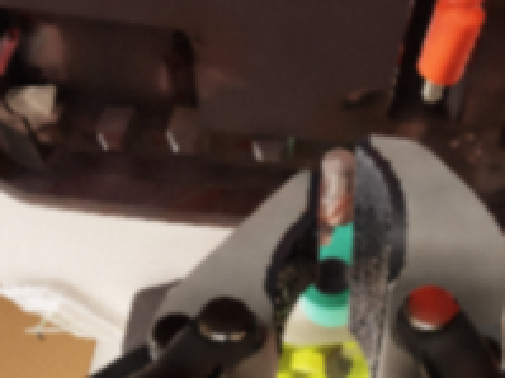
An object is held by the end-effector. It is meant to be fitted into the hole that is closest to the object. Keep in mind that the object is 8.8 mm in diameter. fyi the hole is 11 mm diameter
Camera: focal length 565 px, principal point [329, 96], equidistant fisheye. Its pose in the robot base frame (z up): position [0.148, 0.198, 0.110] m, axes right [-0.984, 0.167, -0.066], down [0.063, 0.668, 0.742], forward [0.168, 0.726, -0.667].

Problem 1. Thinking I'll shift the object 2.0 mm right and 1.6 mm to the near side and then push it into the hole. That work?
No. That move goes the wrong way. Tilt the object's tail end 6° to the near side, pivoting on its leading end. Shift the object 2.0 mm left and 1.6 mm to the near side. Then slide it straight in.
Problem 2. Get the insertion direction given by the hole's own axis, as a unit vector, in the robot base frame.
[0.16, 0.99, 0.00]
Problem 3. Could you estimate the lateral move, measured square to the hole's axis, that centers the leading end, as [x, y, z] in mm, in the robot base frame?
[1.9, -0.3, 1.7]
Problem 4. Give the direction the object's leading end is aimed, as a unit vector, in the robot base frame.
[0.16, 0.98, 0.11]
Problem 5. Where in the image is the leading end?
[338, 214]
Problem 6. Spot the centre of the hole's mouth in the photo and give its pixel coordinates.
[331, 275]
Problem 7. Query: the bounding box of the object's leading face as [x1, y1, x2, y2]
[320, 199, 357, 229]
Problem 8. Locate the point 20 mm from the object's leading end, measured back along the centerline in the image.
[339, 159]
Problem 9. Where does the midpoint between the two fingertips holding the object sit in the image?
[339, 179]
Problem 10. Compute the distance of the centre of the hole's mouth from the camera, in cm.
16.7 cm
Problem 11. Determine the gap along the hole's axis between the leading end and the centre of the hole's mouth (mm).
33.6 mm
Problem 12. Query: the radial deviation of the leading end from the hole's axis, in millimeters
2.6 mm
